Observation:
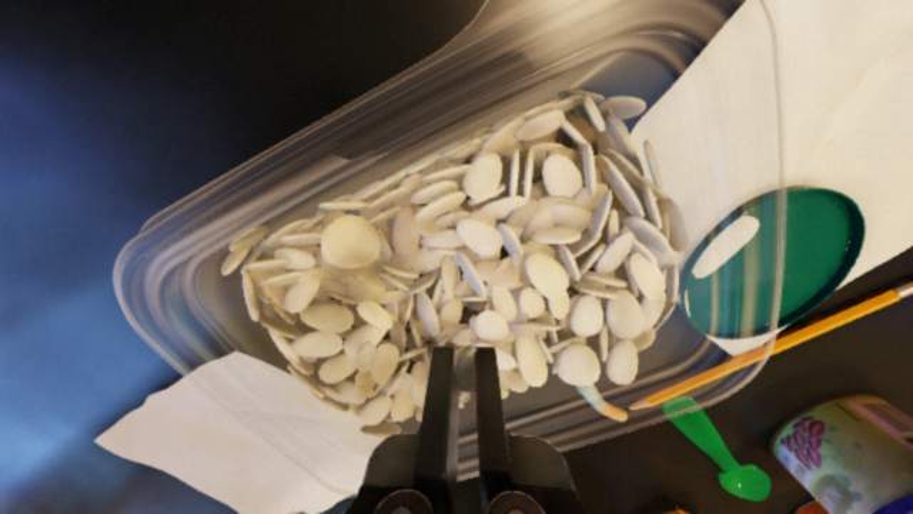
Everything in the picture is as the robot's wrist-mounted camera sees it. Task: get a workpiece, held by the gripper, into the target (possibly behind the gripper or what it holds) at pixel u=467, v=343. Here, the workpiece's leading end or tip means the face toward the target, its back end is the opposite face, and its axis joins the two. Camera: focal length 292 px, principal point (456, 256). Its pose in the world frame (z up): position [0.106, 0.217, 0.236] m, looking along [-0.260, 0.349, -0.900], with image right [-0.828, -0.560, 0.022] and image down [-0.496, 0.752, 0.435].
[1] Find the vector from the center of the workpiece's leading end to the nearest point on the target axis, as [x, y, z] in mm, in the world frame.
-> [6.0, -6.7, 0.0]
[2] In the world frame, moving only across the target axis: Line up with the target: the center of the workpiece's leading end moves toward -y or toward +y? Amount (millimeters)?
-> 6.7 mm -y
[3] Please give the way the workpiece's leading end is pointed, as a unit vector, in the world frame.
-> [0.06, -0.06, -1.00]
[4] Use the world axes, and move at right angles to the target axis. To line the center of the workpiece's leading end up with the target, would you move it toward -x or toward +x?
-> +x
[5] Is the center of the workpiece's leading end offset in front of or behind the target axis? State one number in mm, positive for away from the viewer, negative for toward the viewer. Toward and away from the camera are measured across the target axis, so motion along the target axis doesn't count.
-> 9.0
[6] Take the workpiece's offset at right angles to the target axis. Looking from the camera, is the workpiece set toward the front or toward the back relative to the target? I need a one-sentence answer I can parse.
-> It is set toward the back.
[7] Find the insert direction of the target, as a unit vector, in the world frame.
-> [0.00, 0.00, -1.00]
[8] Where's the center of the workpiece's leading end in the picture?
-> (471, 368)
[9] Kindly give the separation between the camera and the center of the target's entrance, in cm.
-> 9.7 cm
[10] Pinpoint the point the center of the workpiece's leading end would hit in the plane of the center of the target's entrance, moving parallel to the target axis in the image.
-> (470, 363)
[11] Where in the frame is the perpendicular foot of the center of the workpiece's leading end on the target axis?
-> (467, 347)
